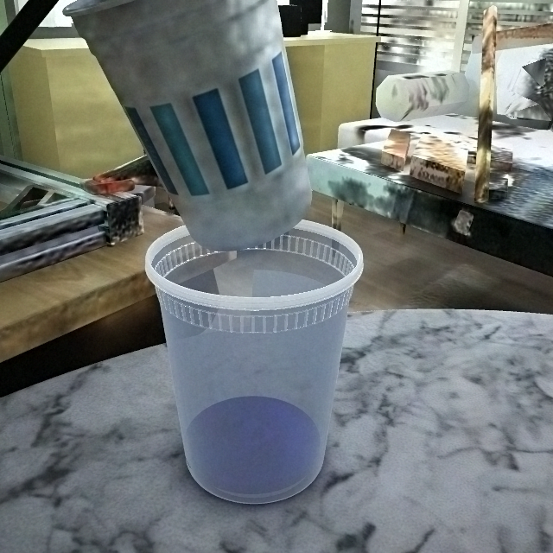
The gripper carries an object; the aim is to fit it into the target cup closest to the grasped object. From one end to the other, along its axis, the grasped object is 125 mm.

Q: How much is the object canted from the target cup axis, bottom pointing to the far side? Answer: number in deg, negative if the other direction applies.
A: +7
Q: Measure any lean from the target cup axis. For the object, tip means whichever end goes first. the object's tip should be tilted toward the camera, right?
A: yes
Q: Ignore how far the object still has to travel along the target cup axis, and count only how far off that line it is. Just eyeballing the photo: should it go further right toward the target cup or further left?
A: It should go further right.
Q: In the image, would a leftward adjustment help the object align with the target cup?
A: No
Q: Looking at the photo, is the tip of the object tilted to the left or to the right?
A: To the right.
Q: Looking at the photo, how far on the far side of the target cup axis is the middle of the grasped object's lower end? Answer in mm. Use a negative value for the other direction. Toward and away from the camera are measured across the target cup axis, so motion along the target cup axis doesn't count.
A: +6
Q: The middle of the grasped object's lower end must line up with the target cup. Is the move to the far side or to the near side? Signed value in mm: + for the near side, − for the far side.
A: +6
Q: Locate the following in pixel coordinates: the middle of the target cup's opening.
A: (254, 251)
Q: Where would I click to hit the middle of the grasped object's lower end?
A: (252, 219)
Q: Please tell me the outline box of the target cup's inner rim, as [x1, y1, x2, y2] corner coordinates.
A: [149, 216, 357, 297]
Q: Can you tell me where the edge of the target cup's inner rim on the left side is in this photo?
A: (150, 250)
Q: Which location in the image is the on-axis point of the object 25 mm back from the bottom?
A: (238, 177)
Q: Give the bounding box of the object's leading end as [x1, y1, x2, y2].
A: [195, 189, 311, 252]
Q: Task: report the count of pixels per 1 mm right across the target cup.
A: 1.9
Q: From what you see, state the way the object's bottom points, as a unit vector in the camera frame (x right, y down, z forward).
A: [0.27, 0.81, 0.51]
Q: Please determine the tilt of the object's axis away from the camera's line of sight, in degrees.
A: 65°
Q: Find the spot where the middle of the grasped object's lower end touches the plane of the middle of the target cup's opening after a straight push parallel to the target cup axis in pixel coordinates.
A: (252, 246)
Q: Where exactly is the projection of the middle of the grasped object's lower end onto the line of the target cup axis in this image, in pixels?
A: (254, 222)
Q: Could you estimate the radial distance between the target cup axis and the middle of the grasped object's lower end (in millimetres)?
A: 6 mm
